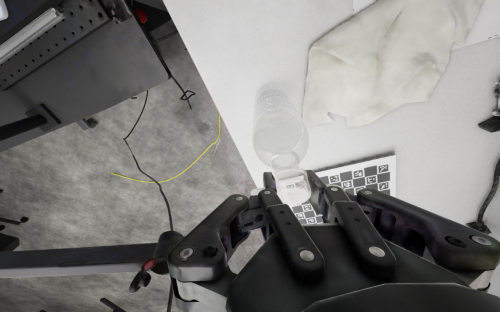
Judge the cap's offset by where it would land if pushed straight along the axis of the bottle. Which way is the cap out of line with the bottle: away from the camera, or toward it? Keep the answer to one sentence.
It is out of line toward the camera.
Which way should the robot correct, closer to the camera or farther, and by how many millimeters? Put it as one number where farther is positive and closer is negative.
+11 mm
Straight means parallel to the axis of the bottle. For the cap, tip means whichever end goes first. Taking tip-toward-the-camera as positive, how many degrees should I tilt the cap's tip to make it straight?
-19 degrees
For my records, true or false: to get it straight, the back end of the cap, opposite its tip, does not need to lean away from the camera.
True
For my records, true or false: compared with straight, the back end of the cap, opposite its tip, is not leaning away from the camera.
False
